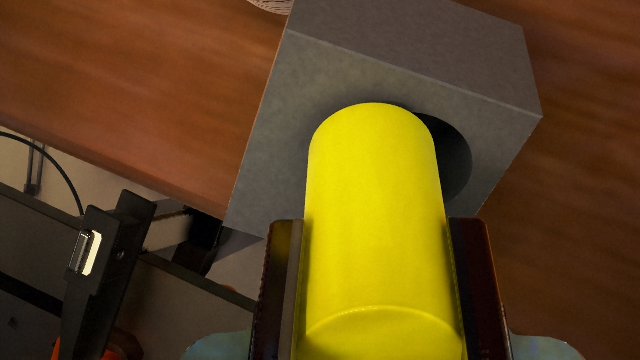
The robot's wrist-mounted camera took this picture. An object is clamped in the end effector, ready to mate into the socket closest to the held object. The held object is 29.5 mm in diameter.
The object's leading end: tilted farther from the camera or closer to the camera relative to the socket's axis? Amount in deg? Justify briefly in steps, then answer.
If it were straight, the object would be seen about 39° from end-on
It's seen about 38° from end-on
Its rear end leans 39 - 38 = 1° closer to the camera, so its leading end points farther from the camera
Final answer: 1° farther

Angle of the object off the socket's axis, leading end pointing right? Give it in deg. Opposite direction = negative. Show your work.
Leading end at (371, 154)
50 mm back along its center line: (379, 325)
If it were straight, that would be at (357, 327)
The difference has a component of 22.1 px right
At about 5.59 px/mm, that's 22.1 / 5.59 = 4.0 mm
Its rear end leans asin(4.0 / 50) = 5° that way, so its leading end points left
Final answer: -5

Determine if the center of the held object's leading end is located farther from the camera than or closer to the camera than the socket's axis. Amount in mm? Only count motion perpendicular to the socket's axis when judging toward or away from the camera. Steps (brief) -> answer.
Leading end at (371, 154), socket at (405, 165)
Gap along the axis ≈ 3.6 mm
Pushed straight in, it lands at (372, 144)
Its miss has a component of 19.2 px closer to the camera
Scale that way ≈ 3.24 px/mm
Offset = 19.2 / 3.24 = 5.9 mm
Final answer: 5.9 mm closer

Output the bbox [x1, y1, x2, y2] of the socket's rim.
[341, 112, 472, 212]

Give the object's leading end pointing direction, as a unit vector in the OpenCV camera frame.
[0.03, -0.64, 0.77]
